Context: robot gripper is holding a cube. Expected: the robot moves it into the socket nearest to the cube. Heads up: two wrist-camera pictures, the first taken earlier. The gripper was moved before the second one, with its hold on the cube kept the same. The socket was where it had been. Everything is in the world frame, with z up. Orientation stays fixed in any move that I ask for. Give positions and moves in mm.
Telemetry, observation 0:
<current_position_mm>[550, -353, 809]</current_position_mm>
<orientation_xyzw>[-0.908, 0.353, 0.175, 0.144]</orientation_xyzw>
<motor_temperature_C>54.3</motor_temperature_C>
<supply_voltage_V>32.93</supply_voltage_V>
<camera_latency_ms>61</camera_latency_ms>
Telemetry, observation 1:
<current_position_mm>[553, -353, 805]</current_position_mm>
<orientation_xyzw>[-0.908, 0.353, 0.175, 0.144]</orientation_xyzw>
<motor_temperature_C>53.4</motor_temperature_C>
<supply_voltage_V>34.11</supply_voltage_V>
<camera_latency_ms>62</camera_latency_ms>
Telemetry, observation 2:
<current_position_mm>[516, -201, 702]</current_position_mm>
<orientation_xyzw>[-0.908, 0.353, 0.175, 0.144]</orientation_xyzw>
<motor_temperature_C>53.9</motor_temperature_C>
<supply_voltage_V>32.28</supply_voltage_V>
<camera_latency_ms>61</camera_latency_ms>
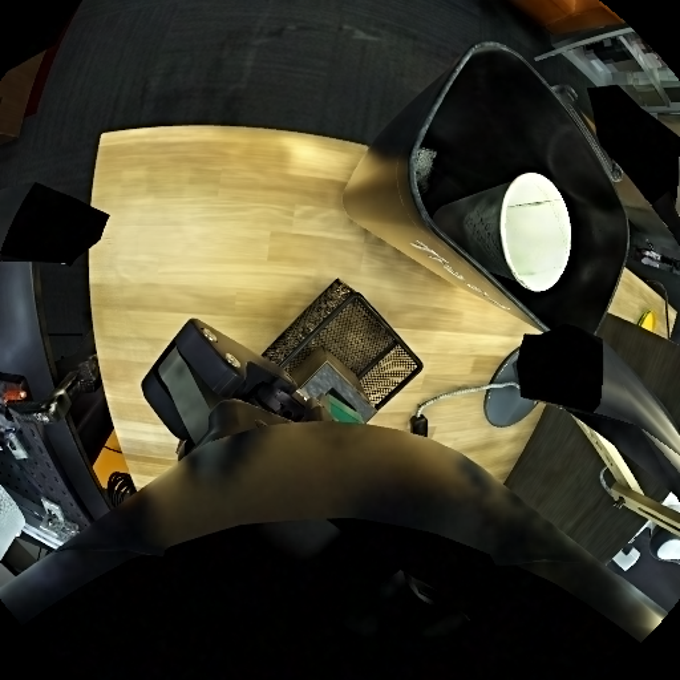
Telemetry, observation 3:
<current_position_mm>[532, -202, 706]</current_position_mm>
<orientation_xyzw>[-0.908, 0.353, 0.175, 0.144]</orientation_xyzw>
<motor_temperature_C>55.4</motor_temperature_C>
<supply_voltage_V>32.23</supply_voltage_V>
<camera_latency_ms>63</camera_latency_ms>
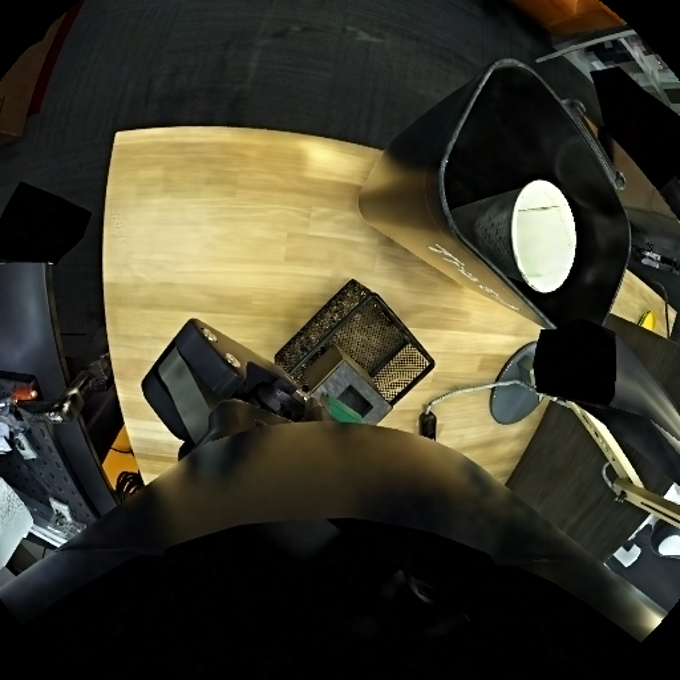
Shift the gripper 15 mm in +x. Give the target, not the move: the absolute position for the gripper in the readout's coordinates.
[547, -202, 706]
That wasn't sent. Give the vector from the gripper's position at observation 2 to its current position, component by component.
[16, -1, 4]
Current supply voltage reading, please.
32.23 V
